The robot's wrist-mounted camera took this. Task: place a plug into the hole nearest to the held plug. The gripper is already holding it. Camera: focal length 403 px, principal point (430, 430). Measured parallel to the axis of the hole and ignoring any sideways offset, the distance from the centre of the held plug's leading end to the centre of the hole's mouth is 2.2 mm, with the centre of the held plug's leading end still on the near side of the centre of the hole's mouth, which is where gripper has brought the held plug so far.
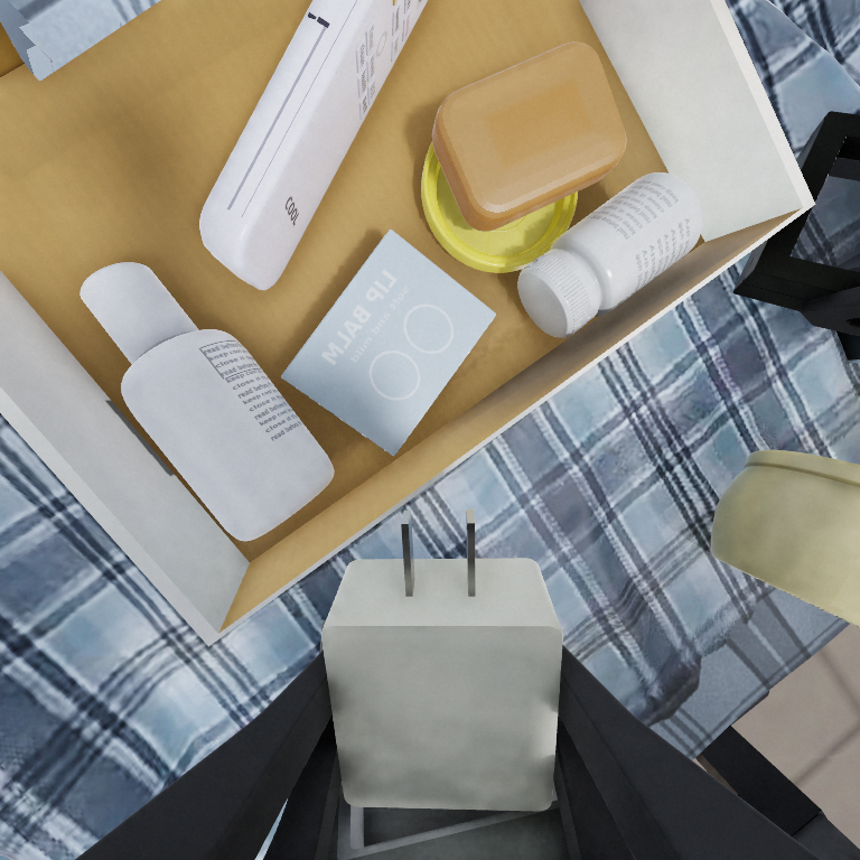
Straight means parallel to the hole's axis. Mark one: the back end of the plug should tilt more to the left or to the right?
left
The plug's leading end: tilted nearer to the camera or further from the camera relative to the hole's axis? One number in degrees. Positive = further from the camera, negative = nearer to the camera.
-8
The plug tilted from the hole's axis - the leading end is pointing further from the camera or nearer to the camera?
Nearer
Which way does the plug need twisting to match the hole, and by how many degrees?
Counterclockwise, 11°
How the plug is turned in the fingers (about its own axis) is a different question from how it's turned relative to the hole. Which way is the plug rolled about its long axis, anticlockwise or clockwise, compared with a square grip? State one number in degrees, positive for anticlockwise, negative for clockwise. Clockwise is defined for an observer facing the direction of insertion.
-1
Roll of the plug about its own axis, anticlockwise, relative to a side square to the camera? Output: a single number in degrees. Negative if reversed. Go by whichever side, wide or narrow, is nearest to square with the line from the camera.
-2
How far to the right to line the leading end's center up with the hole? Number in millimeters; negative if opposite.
0.2
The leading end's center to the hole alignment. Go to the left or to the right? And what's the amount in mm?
Right, 0.2 mm
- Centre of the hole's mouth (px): (448, 762)
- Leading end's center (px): (447, 758)
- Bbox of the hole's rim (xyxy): [350, 695, 561, 850]
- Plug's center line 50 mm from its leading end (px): (440, 583)
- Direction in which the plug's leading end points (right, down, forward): [0.04, 0.96, 0.28]
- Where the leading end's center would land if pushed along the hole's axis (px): (447, 763)
